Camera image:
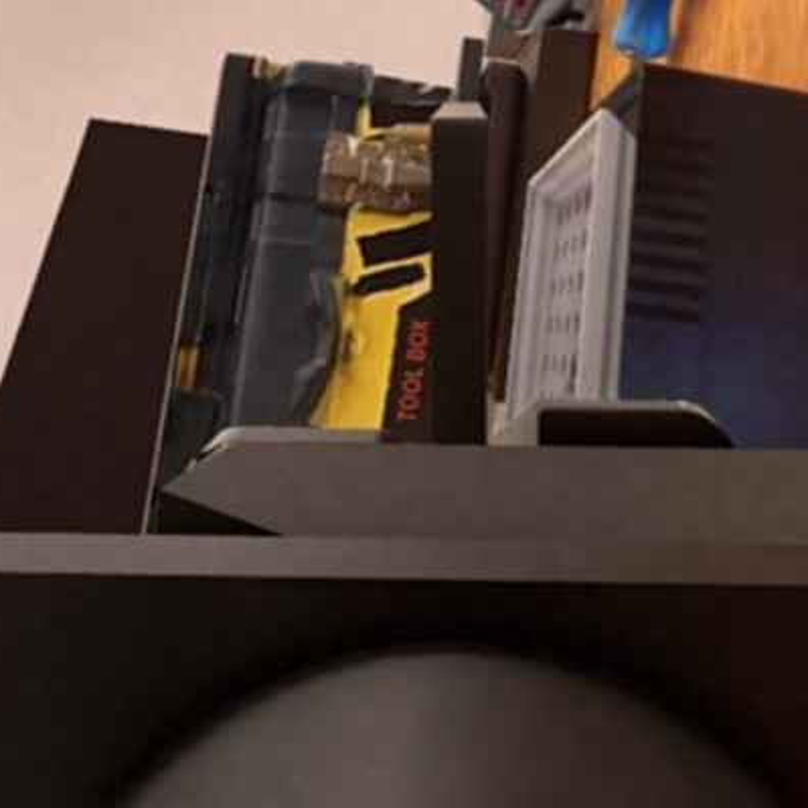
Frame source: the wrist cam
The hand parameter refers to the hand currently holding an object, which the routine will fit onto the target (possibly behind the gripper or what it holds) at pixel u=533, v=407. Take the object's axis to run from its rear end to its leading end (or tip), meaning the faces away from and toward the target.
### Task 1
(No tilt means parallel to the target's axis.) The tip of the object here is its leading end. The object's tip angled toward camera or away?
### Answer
toward

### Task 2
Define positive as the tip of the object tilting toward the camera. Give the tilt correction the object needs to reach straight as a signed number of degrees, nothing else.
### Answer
-7

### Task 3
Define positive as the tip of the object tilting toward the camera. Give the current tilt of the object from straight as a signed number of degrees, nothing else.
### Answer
7

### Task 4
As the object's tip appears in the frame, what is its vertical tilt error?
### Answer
Tip tilted up

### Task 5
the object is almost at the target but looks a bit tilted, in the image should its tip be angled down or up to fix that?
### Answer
its tip should be angled down.

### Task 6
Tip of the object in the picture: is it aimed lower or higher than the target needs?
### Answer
higher
